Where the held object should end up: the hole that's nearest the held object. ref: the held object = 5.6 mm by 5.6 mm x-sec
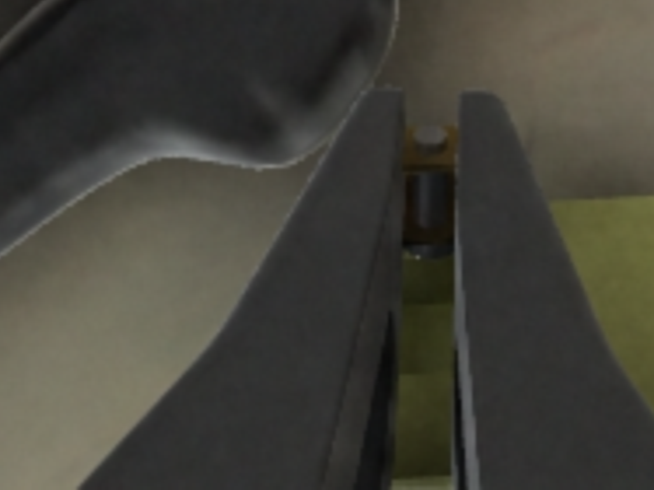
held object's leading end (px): (431, 249)
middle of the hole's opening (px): (433, 312)
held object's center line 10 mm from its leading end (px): (430, 137)
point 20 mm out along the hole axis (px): (430, 139)
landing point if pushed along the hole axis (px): (432, 346)
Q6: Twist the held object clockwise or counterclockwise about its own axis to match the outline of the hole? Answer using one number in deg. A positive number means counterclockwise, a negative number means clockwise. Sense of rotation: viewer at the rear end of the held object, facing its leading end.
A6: 0
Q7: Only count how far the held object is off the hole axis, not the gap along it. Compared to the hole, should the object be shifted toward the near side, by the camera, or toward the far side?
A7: Toward the far side, 3.2 mm.
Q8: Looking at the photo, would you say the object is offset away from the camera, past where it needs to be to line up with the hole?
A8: No
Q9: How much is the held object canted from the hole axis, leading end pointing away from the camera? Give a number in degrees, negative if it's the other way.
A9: -13
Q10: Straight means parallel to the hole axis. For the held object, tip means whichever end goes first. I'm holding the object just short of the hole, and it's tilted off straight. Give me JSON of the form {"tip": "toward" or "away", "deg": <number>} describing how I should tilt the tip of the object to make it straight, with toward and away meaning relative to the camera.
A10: {"tip": "away", "deg": 13}
